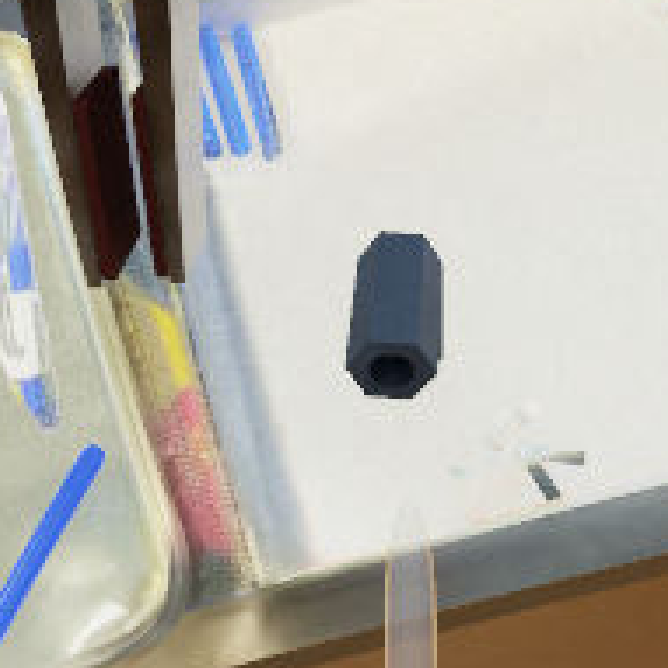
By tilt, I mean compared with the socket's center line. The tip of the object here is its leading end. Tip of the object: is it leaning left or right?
Left.

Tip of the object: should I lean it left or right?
Right.

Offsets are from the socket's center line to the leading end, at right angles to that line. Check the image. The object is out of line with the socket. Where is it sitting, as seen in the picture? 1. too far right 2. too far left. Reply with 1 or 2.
1

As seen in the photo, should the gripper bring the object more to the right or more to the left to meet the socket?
It should bring it more to the left.

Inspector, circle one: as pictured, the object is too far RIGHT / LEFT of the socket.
Right

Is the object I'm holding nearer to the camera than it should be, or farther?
It's farther than it should be.
